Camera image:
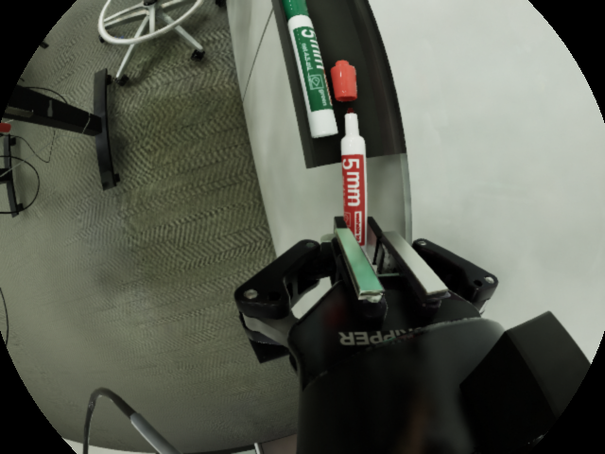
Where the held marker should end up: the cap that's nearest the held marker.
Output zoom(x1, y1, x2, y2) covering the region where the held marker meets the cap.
zoom(280, 70, 380, 170)
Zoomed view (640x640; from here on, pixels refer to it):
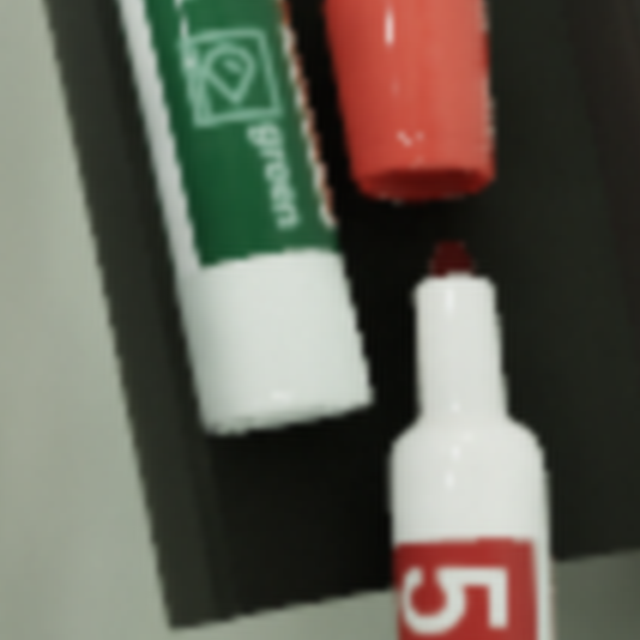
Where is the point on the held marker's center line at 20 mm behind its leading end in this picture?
(463, 412)
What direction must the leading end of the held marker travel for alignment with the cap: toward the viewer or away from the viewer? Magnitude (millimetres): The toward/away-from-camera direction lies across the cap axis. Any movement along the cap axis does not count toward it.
Unclear from this view: probably between 5.0 mm toward and 7.0 mm away. I'd look again from closer, or from another side.
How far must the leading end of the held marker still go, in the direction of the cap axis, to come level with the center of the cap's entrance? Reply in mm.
6.8 mm
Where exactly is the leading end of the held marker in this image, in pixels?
(449, 243)
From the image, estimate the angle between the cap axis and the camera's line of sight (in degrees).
74
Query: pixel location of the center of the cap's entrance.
(424, 184)
